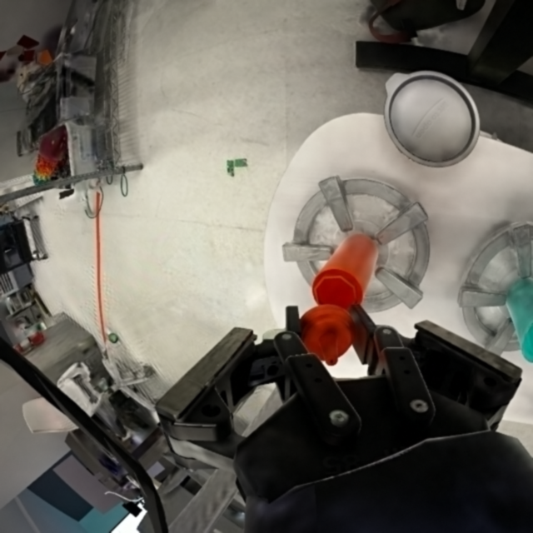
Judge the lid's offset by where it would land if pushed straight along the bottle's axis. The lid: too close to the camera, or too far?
Too far

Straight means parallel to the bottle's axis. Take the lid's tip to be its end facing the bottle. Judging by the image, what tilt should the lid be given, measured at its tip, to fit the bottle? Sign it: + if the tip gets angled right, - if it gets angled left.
20°

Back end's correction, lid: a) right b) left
b

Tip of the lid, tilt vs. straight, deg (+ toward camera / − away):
-17°
